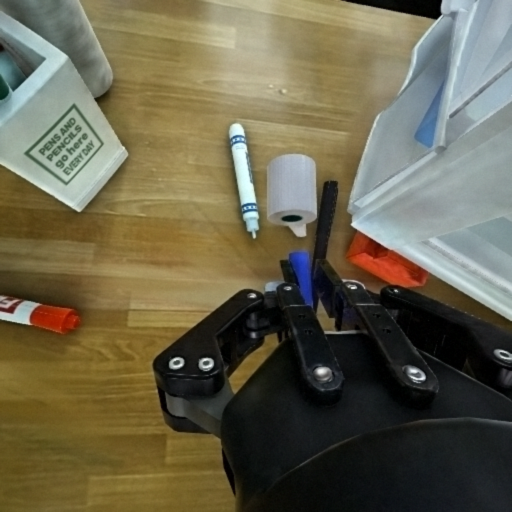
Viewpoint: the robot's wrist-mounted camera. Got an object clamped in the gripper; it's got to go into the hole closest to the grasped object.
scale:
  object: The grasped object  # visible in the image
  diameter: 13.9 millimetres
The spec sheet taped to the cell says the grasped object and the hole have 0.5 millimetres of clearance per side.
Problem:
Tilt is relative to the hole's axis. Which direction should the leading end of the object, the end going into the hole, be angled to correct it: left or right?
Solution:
right

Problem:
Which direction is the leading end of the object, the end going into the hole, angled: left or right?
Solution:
left

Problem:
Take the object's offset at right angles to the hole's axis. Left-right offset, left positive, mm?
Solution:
-4.3 mm

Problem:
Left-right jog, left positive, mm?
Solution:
4.3 mm
